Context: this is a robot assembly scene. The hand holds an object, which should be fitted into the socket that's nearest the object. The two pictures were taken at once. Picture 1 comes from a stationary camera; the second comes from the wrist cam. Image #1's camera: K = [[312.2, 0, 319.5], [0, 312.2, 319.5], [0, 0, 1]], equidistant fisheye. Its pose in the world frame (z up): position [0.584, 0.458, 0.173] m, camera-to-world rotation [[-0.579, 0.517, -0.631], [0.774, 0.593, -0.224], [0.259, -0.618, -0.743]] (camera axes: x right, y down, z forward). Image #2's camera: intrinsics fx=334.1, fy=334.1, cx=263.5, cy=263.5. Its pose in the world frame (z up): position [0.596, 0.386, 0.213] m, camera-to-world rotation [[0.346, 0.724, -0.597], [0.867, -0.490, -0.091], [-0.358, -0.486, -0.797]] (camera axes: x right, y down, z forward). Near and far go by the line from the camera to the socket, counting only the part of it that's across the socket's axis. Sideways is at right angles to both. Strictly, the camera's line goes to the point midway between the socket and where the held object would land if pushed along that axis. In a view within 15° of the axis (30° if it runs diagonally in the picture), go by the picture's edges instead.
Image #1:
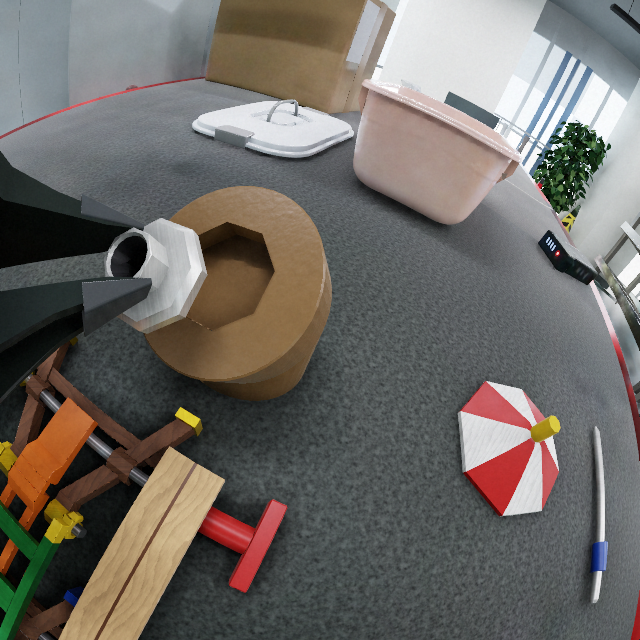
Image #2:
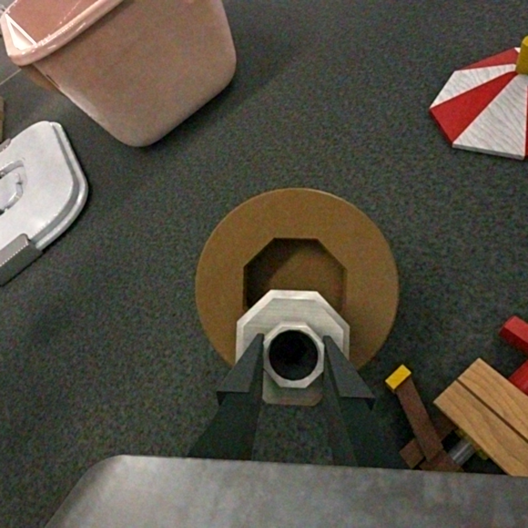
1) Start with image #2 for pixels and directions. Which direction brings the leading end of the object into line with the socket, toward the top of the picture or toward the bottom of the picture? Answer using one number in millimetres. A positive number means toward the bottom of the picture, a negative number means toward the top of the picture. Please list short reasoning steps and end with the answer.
Leading end at [291, 344], socket at [294, 289]
Gap along the axis ≈ 20.6 mm
Pushed straight in, it lands at [292, 334]
Its miss has a component of 44.4 px toward the bottom of the picture
Scale that way ≈ 2.05 px/mm
Offset = 44.4 / 2.05 = 21.7 mm
So: -21.7
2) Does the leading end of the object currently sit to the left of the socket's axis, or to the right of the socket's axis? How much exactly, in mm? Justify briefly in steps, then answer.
Leading end at [291, 344], socket at [294, 289]
Gap along the axis ≈ 20.6 mm
Pushed straight in, it lands at [292, 334]
Its miss has a component of 1.6 px to the left
Scale that way ≈ 2.06 px/mm
Offset = 1.6 / 2.06 = 0.8 mm
So: 0.8 mm left
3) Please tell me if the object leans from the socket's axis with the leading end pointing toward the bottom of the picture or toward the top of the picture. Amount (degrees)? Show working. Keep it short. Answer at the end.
Leading end at [291, 344]
20 mm back along its center line: [293, 354]
If it were straight, that would be at [290, 358]
The difference has a component of 3.1 px toward the top of the picture
At about 2.71 px/mm, that's 3.1 / 2.71 = 1.1 mm
Its tail end leans asin(1.1 / 20) = 3° that way, so its leading end points toward the bottom of the picture
So: 3 degrees down
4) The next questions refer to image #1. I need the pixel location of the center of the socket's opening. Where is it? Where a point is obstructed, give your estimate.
[218, 272]
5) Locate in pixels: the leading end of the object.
[156, 276]
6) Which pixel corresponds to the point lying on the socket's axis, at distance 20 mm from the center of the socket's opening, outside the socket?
[199, 255]
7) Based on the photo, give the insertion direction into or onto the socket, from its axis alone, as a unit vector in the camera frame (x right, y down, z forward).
[0.11, 0.22, 0.97]
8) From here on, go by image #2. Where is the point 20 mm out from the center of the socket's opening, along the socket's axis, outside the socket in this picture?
[293, 293]
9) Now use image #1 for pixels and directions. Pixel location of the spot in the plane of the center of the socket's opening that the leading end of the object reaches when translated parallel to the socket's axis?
[180, 290]
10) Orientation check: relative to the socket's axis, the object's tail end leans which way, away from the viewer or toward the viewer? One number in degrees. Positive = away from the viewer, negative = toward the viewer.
-4
